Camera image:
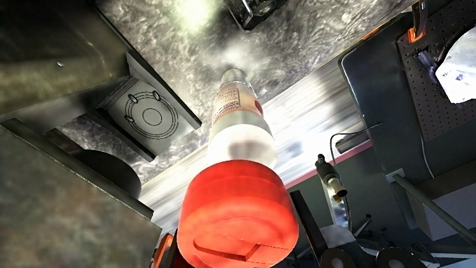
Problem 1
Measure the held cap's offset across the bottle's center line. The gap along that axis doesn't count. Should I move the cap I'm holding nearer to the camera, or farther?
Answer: I should move it nearer.

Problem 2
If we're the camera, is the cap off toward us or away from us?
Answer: away from us

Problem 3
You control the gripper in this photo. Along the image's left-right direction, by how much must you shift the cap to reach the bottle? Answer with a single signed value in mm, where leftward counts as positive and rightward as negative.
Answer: -8 mm

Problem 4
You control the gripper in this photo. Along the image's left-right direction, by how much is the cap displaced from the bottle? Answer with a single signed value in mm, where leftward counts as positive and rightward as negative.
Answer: +8 mm
